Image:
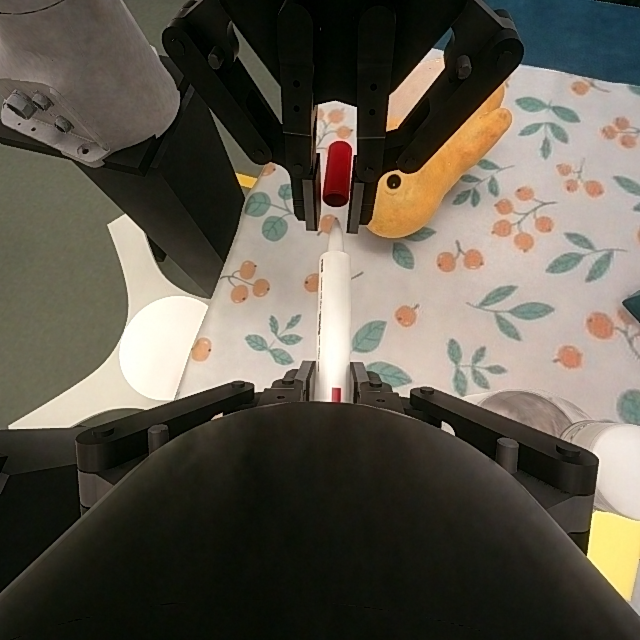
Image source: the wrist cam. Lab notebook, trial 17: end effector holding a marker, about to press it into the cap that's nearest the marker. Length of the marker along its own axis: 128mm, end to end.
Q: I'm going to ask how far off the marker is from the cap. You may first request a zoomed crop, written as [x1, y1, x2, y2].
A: [280, 170, 390, 280]
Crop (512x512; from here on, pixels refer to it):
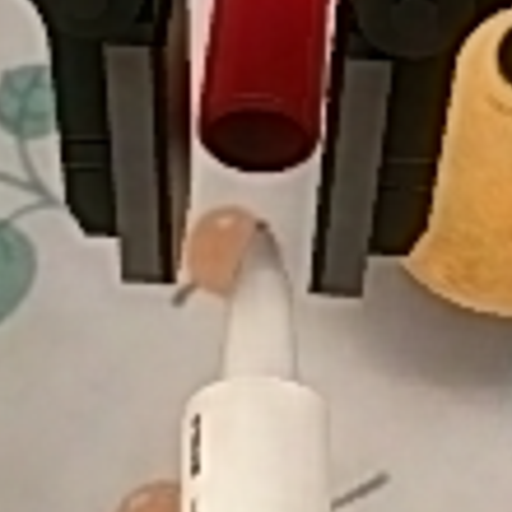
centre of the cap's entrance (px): (257,141)
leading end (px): (261,236)
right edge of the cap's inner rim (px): (310,146)
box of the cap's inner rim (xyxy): [205, 109, 309, 172]
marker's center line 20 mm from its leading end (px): (258,371)
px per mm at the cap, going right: 7.7
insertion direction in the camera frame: [0.10, -0.96, 0.26]
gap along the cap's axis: 13.9 mm
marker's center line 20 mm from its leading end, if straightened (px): (247,378)
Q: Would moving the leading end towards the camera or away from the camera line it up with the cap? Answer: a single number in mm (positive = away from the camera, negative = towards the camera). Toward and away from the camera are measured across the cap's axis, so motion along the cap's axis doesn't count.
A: 0.1
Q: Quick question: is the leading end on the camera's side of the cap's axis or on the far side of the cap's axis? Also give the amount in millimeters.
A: 0.1 mm to the camera's side
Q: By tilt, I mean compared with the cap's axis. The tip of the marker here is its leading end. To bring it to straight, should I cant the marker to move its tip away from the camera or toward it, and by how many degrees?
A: Tip toward the camera, 5°
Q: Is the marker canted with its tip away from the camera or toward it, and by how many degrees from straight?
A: Tip away from the camera, 5°
